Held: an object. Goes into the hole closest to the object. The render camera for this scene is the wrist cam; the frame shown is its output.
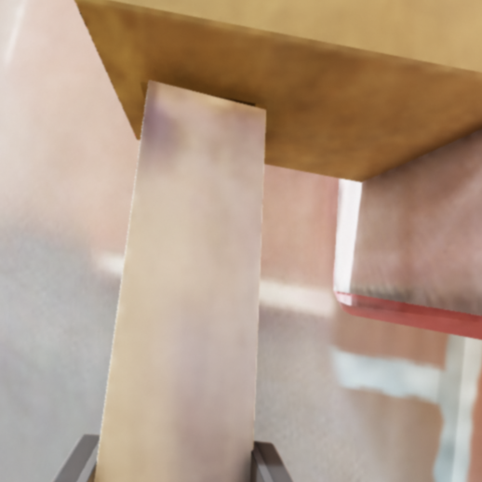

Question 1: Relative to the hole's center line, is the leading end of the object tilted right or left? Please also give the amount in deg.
left, 5°
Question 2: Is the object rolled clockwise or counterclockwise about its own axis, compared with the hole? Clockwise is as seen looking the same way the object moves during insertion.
clockwise
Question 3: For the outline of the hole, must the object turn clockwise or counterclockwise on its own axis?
counterclockwise
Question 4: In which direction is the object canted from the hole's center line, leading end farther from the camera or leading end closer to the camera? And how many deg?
farther, 6°
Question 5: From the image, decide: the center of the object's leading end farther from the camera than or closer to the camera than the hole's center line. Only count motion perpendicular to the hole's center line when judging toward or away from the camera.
closer
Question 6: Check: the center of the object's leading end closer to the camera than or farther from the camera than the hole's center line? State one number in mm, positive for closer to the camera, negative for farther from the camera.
9
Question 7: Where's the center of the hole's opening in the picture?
(201, 117)
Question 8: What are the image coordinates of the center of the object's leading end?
(201, 118)
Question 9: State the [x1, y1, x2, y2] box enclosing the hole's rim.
[139, 81, 268, 144]
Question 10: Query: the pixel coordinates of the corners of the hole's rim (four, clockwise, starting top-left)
(139, 81), (268, 106), (248, 144), (152, 126)
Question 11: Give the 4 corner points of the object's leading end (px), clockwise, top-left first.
(148, 79), (267, 108), (239, 145), (146, 125)
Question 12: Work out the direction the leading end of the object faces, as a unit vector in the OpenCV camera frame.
[0.09, -0.98, 0.18]
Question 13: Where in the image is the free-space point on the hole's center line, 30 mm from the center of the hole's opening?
(185, 202)
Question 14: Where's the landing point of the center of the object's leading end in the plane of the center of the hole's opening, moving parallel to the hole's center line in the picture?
(204, 102)
